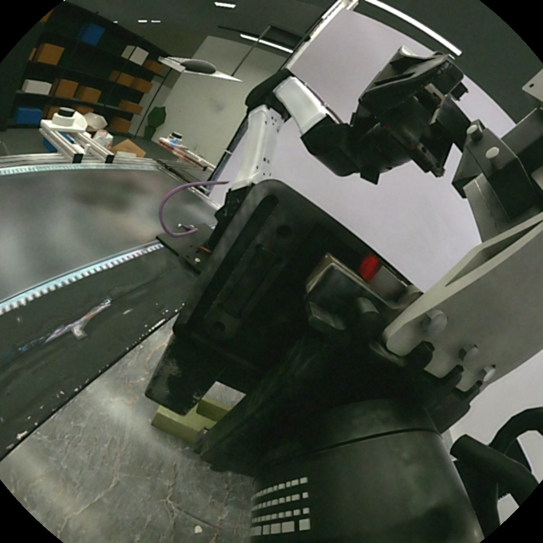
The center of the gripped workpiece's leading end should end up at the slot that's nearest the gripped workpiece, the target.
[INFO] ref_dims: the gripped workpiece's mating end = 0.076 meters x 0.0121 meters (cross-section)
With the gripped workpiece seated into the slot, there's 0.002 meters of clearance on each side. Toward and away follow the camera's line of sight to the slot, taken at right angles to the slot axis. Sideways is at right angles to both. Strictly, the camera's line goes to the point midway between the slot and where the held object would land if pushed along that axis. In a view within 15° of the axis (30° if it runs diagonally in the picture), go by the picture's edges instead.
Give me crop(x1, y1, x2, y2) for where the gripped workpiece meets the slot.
crop(140, 290, 320, 470)
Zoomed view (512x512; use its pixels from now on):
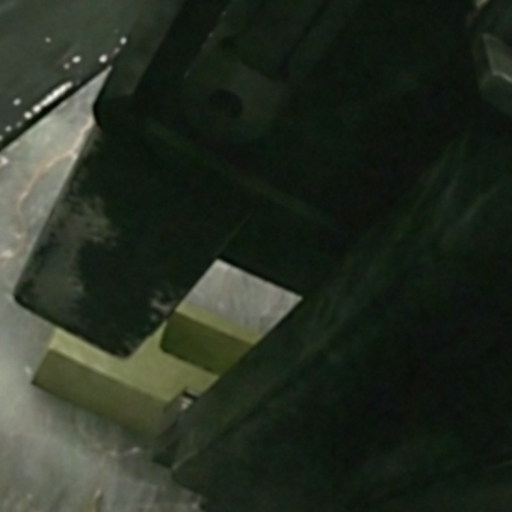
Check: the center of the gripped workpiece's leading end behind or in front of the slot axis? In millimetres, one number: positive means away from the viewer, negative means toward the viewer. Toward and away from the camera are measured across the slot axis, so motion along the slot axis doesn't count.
12.9
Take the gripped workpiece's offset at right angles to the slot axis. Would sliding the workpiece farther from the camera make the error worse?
Yes
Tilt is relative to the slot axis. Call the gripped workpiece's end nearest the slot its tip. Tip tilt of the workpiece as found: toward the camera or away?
As found, the tip is tilted 7° away from the camera.
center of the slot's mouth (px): (280, 376)
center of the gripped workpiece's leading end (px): (274, 270)
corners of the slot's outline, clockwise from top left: (170, 308), (387, 392), (385, 432), (157, 349)
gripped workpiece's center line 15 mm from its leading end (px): (295, 253)
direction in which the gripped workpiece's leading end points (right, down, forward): [-0.52, 0.68, 0.51]
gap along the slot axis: 21.0 mm
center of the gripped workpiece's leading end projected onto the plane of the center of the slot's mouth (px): (247, 298)
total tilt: 8°
